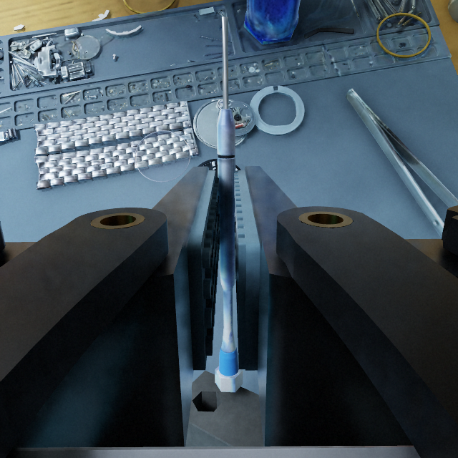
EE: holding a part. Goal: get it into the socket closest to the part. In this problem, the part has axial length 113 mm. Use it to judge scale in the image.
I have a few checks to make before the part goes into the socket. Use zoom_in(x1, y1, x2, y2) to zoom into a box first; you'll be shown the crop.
zoom_in(160, 270, 310, 420)
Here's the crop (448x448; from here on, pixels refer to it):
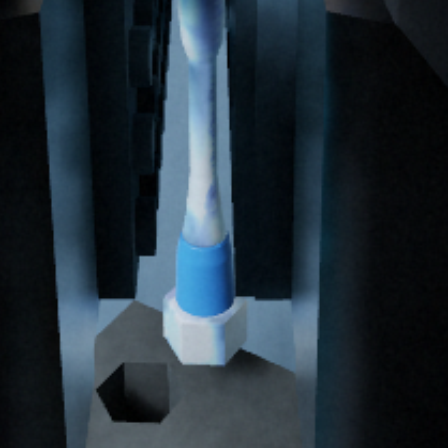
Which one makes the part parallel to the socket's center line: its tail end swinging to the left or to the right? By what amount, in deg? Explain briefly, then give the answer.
Leading end at (205, 340)
30 mm back along its center line: (203, 111)
If it were straight, that would be at (199, 113)
The difference has a component of 3.7 px to the right
At about 9.37 px/mm, that's 3.7 / 9.37 = 0.4 mm
Its tail end leans asin(0.4 / 30) = 1° that way, so its leading end points to the left
Answer: Left, 1 deg
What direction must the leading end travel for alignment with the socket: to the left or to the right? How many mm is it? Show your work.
Leading end at (205, 340), socket at (141, 391)
Gap along the axis ≈ 4.6 mm
Pushed straight in, it lands at (206, 372)
Its miss has a component of 66.2 px to the right
Scale that way ≈ 8.68 px/mm
Offset = 66.2 / 8.68 = 7.6 mm
Answer: Left, 7.6 mm
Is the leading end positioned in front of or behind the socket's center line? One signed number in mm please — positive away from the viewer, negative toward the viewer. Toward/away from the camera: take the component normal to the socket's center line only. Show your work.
Leading end at (205, 340), socket at (141, 391)
Gap along the axis ≈ 4.6 mm
Pushed straight in, it lands at (206, 372)
Its miss has a component of 15.8 px away from the viewer
Scale that way ≈ 6.46 px/mm
Offset = 15.8 / 6.46 = 2.4 mm
Answer: 2.4
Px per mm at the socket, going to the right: 8.8
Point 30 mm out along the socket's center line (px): (129, 167)
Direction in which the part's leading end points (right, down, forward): [0.01, 0.95, 0.32]
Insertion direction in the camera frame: [0.02, 0.94, 0.33]
